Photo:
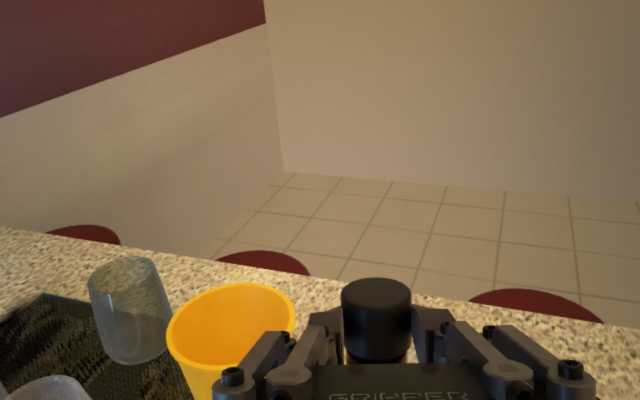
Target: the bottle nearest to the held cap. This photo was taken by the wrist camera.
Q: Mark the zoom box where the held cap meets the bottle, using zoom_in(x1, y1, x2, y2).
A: zoom_in(320, 250, 460, 390)
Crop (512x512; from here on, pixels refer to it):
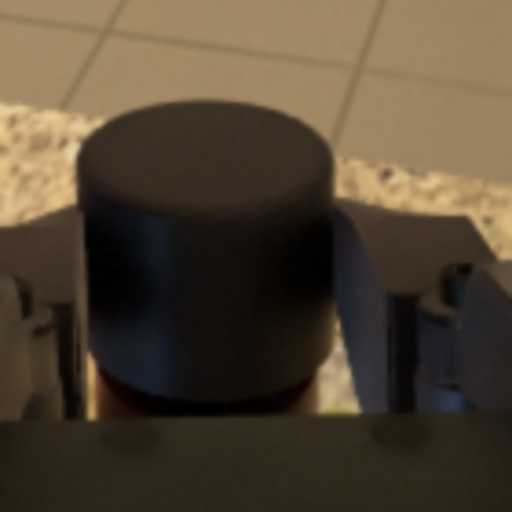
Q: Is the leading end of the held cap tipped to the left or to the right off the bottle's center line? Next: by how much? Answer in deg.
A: 0 degrees
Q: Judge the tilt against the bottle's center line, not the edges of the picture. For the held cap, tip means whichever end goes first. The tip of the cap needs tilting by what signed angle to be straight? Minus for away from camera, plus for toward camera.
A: -11°
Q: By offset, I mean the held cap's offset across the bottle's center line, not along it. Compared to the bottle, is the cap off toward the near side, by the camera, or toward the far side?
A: Toward the near side, 2.0 mm.
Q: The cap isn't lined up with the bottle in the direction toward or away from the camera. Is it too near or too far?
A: Too near
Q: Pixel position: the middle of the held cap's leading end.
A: (208, 328)
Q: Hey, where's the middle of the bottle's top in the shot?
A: (205, 342)
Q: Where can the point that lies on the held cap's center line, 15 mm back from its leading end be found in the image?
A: (205, 218)
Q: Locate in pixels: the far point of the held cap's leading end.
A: (206, 263)
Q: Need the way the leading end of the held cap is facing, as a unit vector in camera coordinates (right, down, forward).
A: [0.05, 0.96, 0.27]
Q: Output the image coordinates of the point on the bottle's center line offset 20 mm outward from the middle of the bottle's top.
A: (202, 216)
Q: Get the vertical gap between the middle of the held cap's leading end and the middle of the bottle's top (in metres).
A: 0.0042
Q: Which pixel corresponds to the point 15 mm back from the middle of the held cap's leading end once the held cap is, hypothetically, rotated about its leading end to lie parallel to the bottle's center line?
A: (205, 232)
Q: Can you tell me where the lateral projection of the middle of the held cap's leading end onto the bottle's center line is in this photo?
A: (205, 316)
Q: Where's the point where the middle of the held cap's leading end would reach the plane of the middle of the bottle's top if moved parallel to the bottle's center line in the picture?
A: (208, 354)
